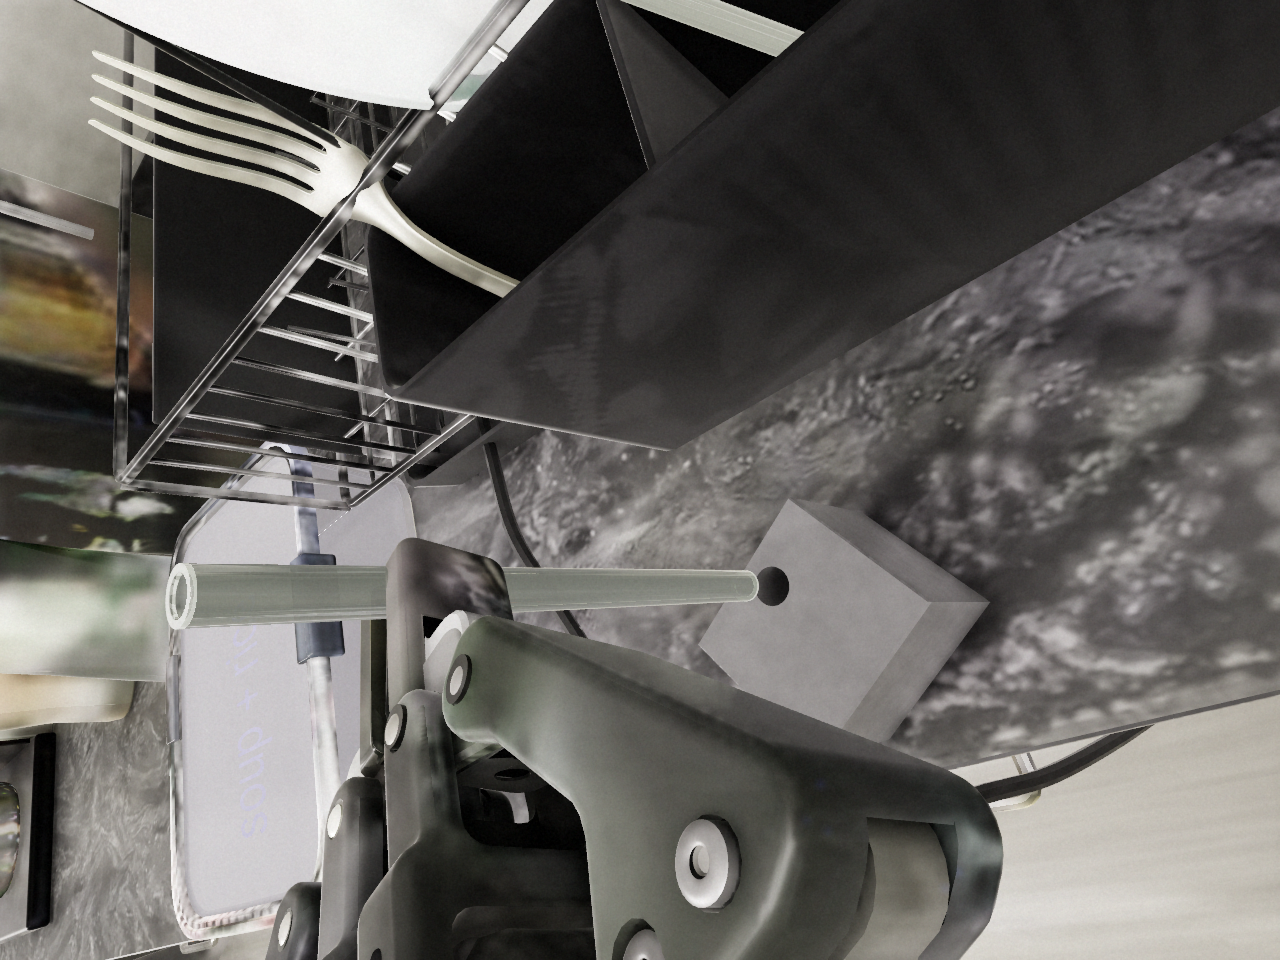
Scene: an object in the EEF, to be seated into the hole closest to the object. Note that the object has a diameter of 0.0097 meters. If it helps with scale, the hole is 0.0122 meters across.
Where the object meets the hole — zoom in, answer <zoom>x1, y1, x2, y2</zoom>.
<zoom>680, 490, 850, 660</zoom>
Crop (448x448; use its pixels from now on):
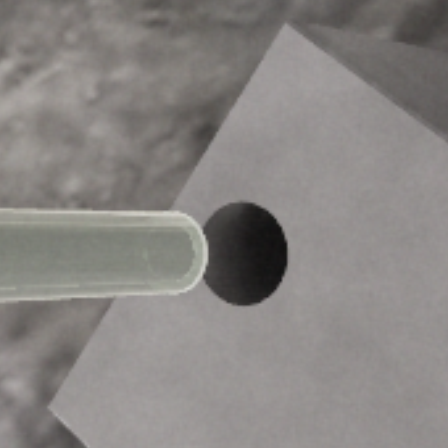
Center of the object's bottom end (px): [172, 252]
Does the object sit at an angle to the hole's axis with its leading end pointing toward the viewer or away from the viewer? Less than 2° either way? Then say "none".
none
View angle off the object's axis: 31°
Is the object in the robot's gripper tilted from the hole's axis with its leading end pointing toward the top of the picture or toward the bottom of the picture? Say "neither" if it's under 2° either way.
neither
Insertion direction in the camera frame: [0.65, 0.12, 0.75]
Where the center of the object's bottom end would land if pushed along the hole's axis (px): [183, 252]
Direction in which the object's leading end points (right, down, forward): [0.64, 0.10, 0.76]
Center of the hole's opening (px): [242, 253]
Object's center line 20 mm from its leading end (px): [78, 253]
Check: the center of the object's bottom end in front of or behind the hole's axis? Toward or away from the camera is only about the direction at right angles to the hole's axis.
Behind
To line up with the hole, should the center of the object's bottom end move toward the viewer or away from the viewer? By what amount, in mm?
8.1 mm toward
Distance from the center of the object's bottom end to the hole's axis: 8.1 mm
